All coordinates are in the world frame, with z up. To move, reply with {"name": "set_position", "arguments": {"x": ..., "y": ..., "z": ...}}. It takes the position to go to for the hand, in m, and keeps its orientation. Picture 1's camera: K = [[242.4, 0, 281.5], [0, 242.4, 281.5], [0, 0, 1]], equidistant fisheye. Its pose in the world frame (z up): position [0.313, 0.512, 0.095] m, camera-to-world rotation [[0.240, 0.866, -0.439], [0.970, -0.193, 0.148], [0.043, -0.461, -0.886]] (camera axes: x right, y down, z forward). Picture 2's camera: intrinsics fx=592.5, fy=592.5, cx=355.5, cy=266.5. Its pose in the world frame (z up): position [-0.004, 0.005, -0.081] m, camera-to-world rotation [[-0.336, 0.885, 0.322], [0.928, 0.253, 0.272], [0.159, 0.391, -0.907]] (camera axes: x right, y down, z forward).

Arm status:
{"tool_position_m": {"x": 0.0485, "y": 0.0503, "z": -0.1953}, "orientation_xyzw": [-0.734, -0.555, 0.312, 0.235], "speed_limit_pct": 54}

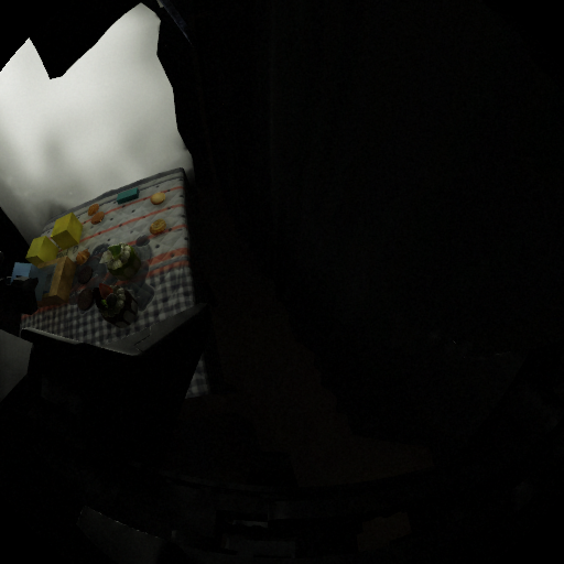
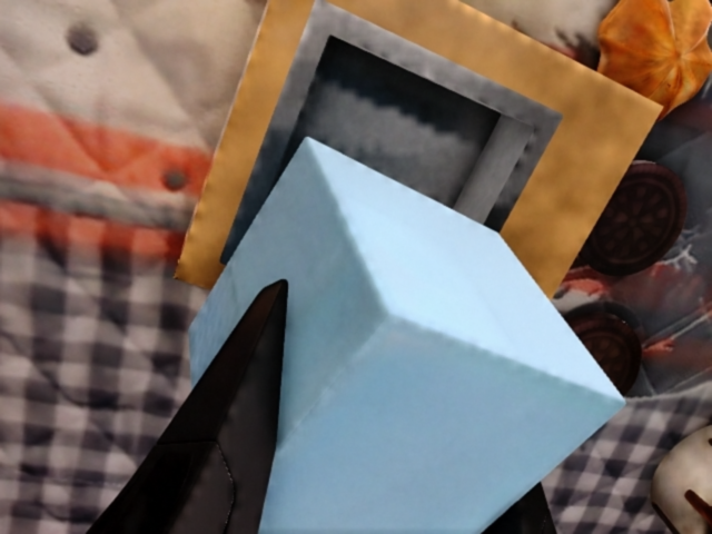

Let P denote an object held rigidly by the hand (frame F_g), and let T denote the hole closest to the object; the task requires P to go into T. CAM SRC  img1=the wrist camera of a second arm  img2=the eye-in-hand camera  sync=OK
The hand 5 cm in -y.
{"name": "set_position", "arguments": {"x": 0.0485, "y": 0.0003, "z": -0.1953}}
